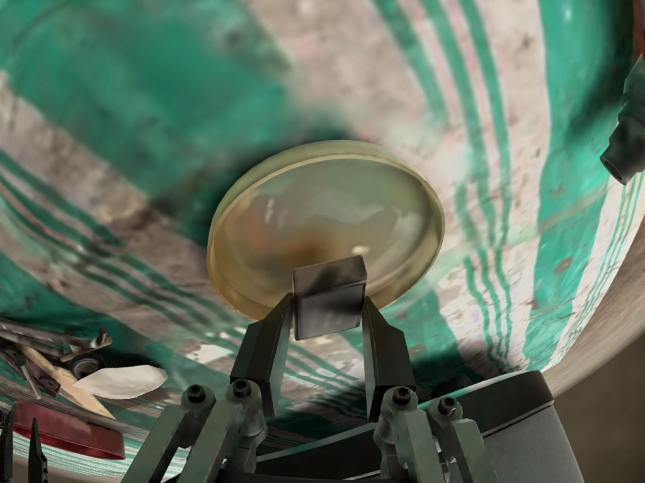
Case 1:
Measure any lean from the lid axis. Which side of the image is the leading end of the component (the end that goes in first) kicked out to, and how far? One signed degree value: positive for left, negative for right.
-3°

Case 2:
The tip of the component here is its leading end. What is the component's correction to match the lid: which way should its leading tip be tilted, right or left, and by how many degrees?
Left, 3 degrees

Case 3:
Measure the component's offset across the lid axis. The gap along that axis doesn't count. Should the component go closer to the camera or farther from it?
Closer

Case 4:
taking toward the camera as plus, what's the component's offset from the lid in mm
-11.8 mm

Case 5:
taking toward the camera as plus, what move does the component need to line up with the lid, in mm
+11.8 mm

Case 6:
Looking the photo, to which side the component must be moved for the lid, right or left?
Right

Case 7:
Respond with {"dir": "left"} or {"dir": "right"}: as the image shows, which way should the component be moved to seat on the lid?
{"dir": "right"}

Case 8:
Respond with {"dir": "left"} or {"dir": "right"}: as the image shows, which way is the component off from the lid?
{"dir": "left"}
